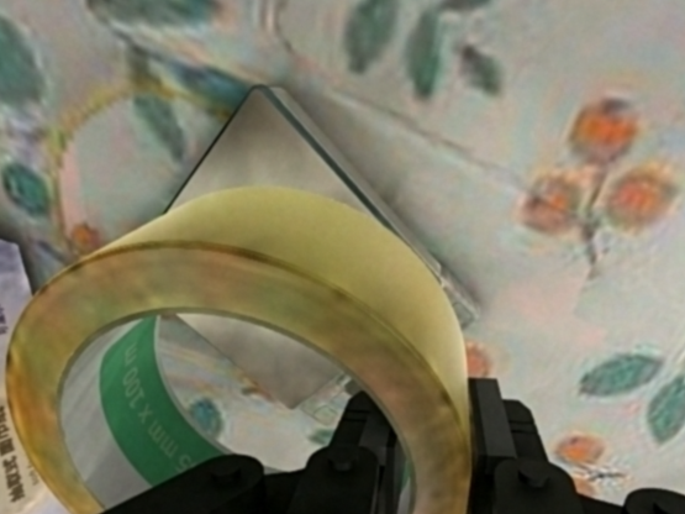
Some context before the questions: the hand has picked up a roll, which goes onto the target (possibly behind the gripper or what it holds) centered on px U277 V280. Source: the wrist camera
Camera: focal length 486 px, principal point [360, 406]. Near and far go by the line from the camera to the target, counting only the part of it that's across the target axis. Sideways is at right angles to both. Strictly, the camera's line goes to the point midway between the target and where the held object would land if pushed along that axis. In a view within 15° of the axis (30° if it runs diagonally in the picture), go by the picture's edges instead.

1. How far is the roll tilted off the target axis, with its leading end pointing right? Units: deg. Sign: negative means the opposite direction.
1
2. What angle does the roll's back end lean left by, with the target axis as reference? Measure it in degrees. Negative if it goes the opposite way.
1
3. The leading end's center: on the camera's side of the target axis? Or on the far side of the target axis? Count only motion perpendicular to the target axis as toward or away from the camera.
Camera's side
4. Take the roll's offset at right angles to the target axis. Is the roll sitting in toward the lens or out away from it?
in
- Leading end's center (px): [287, 374]
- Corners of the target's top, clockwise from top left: [255, 78], [446, 290], [291, 414], [120, 271]
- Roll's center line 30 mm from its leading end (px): [252, 440]
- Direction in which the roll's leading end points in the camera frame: [0.15, -0.57, 0.80]
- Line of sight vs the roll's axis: 36 deg
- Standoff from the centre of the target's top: 73 mm
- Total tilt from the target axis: 1 deg
